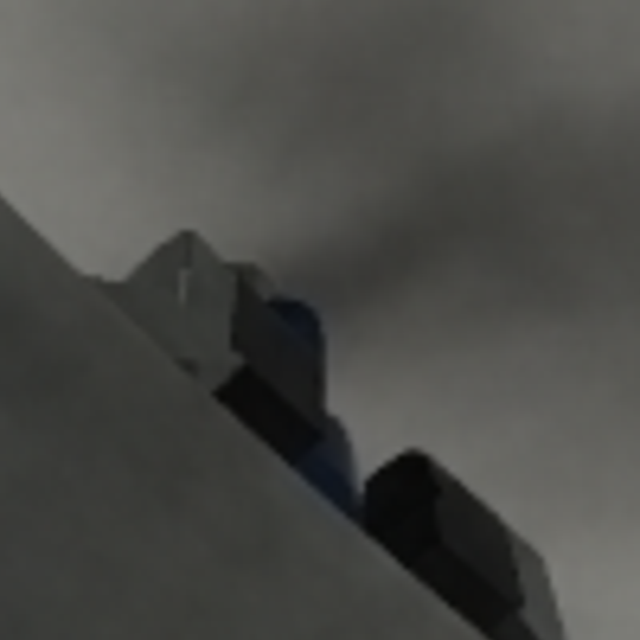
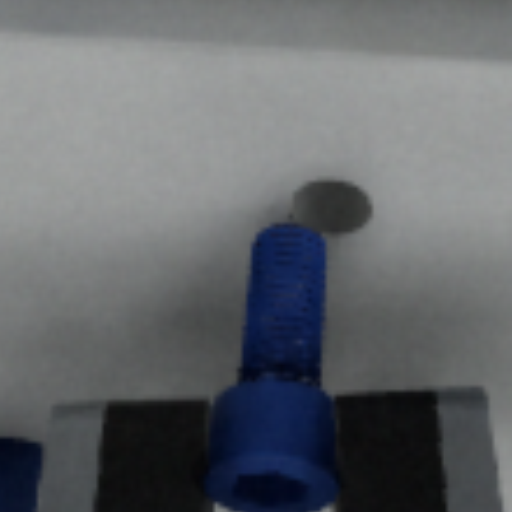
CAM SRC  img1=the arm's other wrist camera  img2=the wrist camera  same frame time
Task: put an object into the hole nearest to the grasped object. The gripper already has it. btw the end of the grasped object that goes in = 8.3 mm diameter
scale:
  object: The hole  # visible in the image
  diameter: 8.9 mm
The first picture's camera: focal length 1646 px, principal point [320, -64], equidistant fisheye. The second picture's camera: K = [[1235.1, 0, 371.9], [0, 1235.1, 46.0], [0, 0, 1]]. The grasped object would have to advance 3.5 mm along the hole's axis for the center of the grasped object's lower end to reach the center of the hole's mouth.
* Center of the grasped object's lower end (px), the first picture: [279, 335]
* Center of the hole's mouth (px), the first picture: [230, 301]
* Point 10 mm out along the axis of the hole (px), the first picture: [223, 361]
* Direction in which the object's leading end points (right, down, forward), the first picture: [-0.01, -0.28, 0.96]
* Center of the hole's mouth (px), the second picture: [330, 208]
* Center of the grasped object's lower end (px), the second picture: [289, 244]
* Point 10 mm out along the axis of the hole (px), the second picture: [324, 279]
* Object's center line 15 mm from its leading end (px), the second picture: [280, 363]
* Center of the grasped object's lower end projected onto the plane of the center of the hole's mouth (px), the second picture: [292, 220]
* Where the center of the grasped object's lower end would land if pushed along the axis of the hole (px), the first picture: [280, 315]
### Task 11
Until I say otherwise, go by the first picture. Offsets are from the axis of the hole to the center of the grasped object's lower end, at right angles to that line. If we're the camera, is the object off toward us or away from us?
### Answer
away from us
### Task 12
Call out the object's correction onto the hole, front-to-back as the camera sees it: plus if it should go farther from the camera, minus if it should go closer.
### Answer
-1.0 mm
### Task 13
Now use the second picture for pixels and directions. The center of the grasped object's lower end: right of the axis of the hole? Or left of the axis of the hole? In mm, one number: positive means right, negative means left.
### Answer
-4.2
